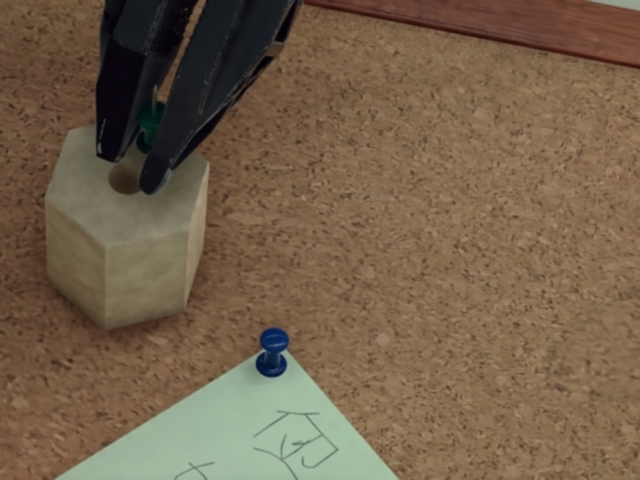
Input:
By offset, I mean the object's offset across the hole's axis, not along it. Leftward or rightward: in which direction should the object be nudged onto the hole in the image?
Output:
Leftward

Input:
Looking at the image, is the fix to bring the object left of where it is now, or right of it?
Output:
The fix is to bring it left.

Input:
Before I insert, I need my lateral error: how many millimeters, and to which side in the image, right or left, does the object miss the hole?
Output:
5.1 mm, right

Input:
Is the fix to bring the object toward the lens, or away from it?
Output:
Toward the lens, 3.8 mm.

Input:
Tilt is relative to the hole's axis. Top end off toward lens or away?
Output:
toward

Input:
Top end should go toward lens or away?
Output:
away
